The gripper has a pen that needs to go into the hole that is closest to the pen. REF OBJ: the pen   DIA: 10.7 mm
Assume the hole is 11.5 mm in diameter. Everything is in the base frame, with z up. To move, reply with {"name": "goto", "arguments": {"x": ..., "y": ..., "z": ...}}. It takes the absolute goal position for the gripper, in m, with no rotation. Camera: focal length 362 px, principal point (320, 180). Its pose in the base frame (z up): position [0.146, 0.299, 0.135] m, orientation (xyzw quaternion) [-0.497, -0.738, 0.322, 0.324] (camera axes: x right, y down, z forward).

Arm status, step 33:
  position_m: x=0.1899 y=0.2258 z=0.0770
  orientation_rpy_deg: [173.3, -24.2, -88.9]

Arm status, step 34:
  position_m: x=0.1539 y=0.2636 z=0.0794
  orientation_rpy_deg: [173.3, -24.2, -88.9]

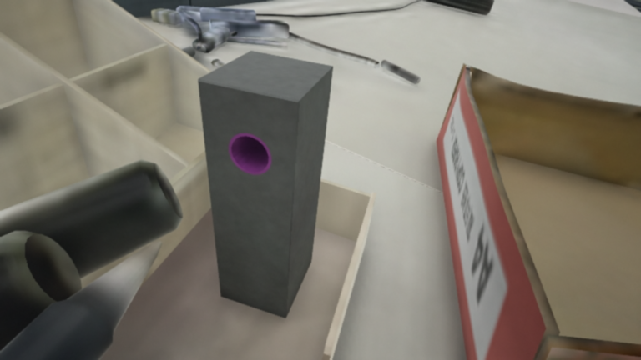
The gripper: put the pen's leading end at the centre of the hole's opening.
{"name": "goto", "arguments": {"x": 0.1137, "y": 0.2627, "z": 0.0767}}
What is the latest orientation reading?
[173.3, -24.2, -88.9]
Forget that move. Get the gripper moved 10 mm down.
{"name": "goto", "arguments": {"x": 0.1539, "y": 0.2636, "z": 0.0694}}
